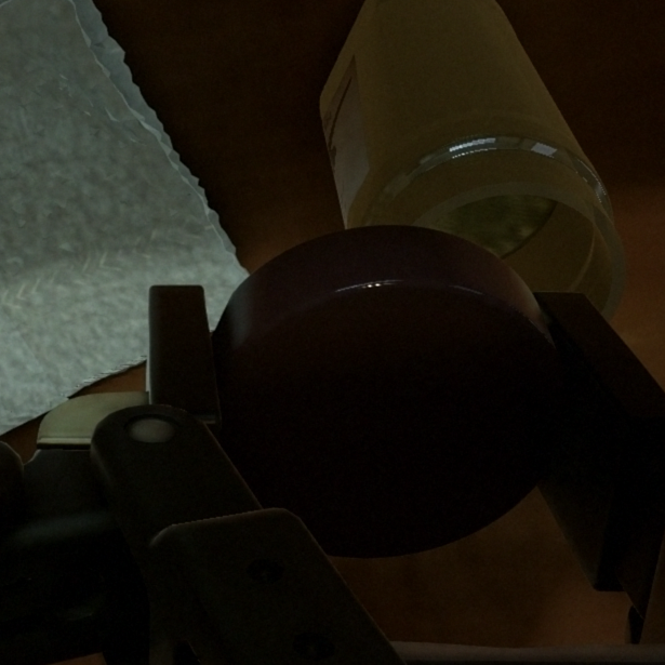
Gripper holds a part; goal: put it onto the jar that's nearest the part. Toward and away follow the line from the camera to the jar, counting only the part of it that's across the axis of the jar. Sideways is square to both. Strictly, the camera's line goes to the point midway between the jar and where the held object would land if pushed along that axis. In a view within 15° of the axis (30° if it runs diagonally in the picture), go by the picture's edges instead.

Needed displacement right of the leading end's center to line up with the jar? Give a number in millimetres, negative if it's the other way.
20
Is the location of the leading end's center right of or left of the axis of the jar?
left
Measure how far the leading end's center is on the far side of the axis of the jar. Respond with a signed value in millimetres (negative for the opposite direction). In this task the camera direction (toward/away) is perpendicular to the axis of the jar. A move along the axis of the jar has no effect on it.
-19
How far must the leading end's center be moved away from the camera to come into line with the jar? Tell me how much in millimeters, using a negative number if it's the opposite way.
19
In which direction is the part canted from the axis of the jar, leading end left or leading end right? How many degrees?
left, 1°
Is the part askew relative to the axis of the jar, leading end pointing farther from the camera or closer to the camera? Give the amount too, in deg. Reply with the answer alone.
closer, 2°
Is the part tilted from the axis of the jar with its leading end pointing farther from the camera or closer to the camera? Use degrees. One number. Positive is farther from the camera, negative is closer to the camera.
-2
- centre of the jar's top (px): (499, 291)
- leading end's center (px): (370, 371)
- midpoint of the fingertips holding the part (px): (360, 351)
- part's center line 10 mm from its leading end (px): (382, 422)
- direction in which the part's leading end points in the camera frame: [-0.01, -0.59, 0.81]
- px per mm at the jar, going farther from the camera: 5.2
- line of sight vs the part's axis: 39°
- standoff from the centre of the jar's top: 35 mm
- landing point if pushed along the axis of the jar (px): (341, 230)
